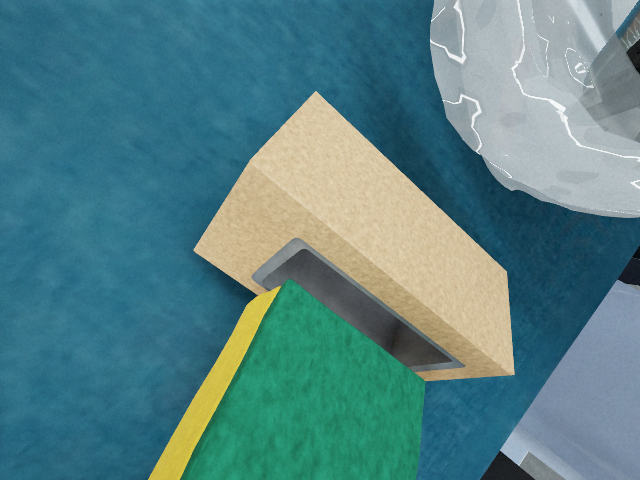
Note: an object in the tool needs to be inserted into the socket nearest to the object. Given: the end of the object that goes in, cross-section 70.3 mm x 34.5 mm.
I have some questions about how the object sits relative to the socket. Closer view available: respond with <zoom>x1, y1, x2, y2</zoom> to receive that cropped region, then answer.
<zoom>170, 150, 500, 480</zoom>
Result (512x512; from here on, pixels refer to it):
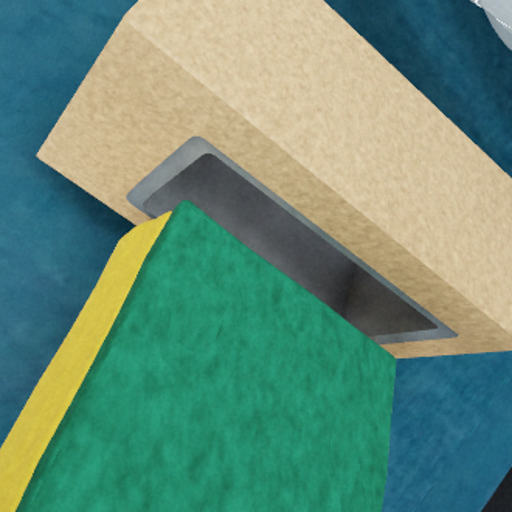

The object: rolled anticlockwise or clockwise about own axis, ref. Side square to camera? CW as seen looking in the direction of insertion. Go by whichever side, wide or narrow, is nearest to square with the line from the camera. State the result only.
Clockwise

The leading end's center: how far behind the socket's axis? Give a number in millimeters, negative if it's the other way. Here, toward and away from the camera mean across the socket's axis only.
6.2

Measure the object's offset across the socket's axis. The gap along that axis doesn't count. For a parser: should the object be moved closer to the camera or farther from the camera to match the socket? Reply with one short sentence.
It should be moved closer to the camera.

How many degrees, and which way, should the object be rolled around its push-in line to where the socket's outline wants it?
3° counterclockwise.

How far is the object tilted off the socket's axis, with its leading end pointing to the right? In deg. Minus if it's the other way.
-1

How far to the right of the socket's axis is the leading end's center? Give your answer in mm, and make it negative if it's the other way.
-3.9

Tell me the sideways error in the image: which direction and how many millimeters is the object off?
Left, 3.9 mm
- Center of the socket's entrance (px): x=282, y=263
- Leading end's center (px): x=257, y=291
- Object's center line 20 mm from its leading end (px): x=231, y=370
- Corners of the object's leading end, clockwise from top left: x=122, y=231, x=189, y=193, x=398, y=353, x=304, y=358
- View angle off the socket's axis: 62°
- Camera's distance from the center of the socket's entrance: 12.2 cm
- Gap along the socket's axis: 6.5 mm
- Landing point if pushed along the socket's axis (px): x=264, y=269
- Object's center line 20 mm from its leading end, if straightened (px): x=230, y=369
